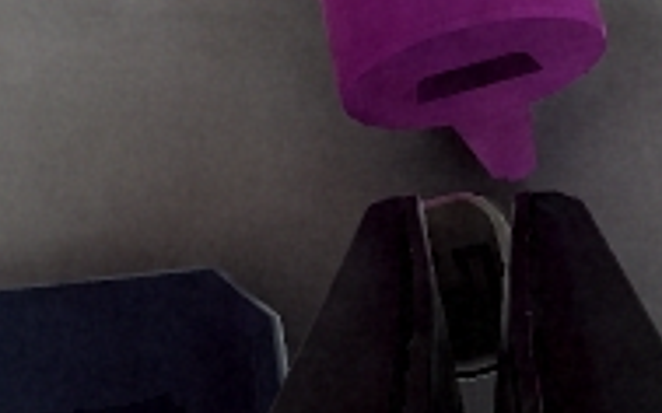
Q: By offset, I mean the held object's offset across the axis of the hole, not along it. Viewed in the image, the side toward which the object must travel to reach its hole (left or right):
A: Right
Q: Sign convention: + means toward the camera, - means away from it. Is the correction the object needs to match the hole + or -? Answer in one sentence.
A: The correction is +.
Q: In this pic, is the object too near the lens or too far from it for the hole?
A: Too far
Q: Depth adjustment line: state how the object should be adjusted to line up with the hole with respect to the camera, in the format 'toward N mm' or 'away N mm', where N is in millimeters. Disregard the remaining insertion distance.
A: toward 3.3 mm
